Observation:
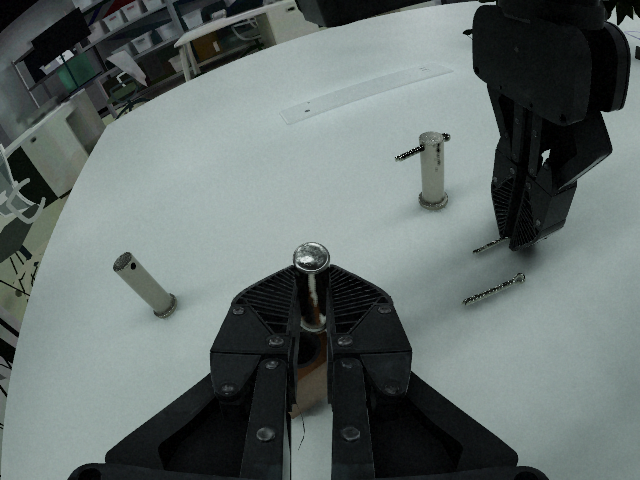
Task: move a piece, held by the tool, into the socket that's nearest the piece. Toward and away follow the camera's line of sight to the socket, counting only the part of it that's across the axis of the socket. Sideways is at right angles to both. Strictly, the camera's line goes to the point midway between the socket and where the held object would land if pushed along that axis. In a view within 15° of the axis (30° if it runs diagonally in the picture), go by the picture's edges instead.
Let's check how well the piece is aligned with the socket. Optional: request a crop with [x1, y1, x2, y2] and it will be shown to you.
[230, 210, 390, 370]
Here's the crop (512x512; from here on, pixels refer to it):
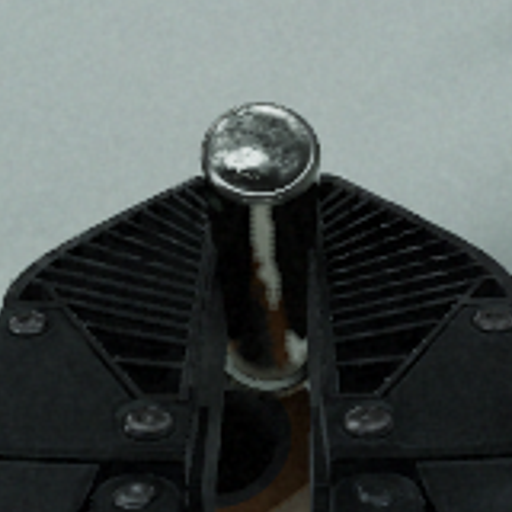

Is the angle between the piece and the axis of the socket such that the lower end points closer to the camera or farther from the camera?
Farther

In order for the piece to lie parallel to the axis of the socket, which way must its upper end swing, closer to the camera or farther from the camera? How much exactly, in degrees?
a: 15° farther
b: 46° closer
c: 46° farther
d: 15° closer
a

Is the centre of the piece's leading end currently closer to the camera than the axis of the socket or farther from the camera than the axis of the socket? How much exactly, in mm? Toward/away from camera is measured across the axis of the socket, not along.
Farther, 6.7 mm

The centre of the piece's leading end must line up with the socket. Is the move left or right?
Left

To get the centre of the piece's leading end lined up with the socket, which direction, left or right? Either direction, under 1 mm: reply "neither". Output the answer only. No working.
Left

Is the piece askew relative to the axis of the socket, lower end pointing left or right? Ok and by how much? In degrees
Left, 8°

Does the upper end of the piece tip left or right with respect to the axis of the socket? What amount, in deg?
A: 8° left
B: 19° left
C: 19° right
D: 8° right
D

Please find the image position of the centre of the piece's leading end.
(269, 348)

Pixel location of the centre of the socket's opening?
(221, 441)

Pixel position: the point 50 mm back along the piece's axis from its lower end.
(262, 206)

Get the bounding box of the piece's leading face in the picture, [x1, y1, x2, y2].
[214, 299, 323, 400]

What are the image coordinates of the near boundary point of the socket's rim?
(247, 485)

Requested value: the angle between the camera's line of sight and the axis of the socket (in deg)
30°

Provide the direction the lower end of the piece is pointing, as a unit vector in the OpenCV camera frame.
[0.00, 0.57, 0.83]

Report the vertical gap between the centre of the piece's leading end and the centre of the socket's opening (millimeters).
6.5 mm

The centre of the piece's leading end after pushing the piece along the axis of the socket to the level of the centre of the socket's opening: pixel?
(278, 366)
